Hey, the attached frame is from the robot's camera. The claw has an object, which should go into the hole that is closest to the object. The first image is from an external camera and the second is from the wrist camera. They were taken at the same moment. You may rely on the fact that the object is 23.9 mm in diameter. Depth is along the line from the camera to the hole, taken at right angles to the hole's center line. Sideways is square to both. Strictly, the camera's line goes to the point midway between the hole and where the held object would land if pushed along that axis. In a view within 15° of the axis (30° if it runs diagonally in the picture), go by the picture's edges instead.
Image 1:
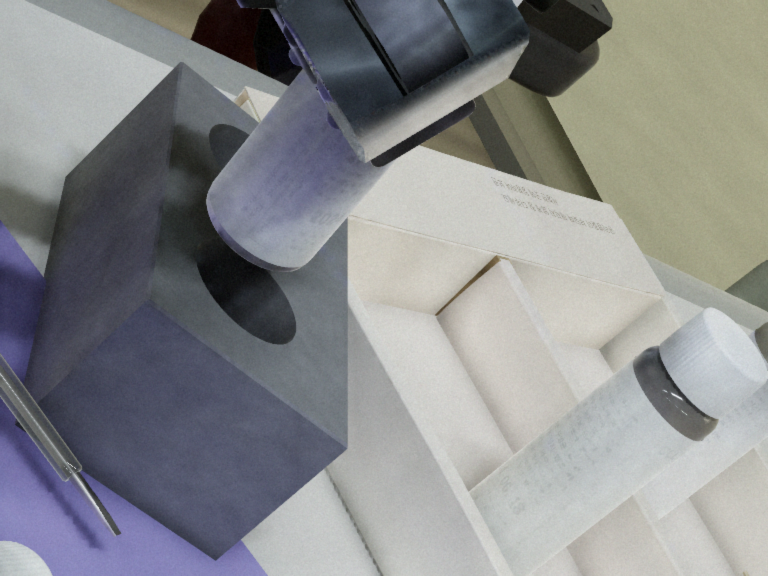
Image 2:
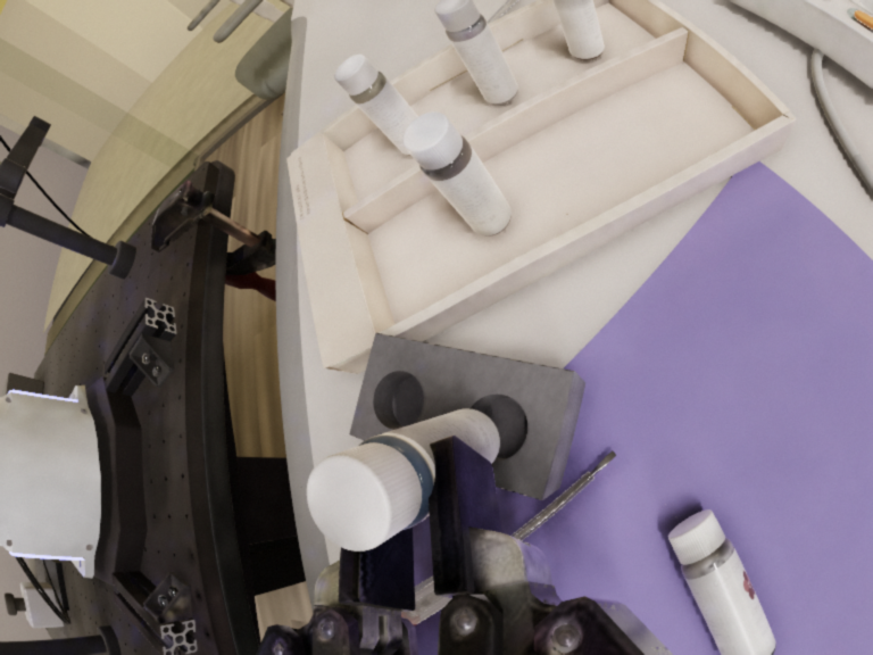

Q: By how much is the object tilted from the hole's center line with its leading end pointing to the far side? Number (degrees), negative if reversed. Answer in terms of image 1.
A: 9
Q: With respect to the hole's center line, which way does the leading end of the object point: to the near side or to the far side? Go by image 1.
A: far side
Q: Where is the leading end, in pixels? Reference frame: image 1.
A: (255, 229)
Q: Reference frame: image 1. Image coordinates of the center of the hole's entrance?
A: (246, 291)
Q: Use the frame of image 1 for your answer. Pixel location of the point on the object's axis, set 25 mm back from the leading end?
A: (326, 142)
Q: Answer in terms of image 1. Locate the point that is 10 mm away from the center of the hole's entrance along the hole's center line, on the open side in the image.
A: (281, 259)
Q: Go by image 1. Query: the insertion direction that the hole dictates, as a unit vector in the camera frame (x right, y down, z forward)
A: [-0.69, 0.61, 0.39]
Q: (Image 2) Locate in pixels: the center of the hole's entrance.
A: (495, 427)
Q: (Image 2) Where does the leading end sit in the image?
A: (470, 439)
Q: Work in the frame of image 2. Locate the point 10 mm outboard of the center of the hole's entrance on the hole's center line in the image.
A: (486, 426)
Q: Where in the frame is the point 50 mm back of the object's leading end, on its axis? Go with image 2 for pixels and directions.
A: (407, 473)
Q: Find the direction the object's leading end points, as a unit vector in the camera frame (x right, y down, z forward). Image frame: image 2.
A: [0.39, 0.07, 0.92]
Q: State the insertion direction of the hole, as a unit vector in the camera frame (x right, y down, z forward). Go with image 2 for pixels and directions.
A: [0.45, 0.24, 0.86]
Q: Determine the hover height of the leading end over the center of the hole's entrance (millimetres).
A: 9.1 mm
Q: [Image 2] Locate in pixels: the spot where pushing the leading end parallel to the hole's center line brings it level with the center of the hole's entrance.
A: (479, 439)
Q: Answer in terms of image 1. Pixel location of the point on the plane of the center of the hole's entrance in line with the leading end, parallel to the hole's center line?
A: (223, 258)
